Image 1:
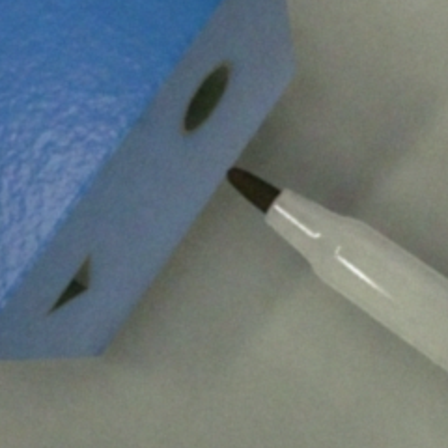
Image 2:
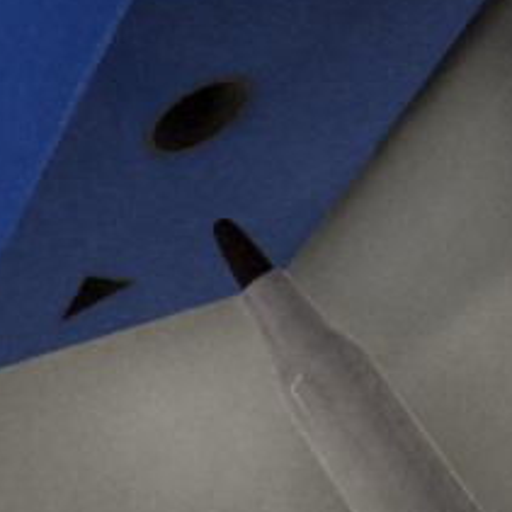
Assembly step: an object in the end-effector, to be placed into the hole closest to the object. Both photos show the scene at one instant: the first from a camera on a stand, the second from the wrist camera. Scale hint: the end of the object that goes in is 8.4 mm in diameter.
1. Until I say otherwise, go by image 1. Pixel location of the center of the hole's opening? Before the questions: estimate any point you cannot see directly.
(206, 98)
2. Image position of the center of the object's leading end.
(227, 170)
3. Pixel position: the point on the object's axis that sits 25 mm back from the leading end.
(403, 293)
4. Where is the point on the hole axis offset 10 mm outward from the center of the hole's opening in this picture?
(275, 142)
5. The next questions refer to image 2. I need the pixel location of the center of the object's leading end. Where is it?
(218, 220)
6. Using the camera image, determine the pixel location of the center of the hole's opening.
(199, 117)
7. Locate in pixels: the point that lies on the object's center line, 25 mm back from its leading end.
(383, 462)
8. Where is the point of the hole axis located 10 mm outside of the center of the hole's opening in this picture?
(258, 207)
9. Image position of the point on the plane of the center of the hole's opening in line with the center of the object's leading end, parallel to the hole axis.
(179, 158)
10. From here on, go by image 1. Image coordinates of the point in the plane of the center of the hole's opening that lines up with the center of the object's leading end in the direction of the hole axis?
(179, 139)
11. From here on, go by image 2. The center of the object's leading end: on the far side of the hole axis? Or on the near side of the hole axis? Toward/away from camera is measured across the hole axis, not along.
Far side
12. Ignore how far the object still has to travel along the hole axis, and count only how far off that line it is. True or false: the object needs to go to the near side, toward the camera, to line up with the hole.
True
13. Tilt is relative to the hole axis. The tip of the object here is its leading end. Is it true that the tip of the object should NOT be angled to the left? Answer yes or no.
yes
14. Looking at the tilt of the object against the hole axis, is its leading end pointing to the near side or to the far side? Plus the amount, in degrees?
Near side, 4°
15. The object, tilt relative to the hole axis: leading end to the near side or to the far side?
Near side
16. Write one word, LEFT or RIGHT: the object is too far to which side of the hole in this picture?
LEFT
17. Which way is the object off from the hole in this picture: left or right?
left
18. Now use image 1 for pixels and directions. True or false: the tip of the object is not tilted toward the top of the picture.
False
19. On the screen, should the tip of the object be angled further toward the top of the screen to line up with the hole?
No
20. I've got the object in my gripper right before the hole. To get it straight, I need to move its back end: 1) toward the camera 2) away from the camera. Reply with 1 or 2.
1
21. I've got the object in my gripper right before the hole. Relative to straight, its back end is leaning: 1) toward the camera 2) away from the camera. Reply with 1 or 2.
2
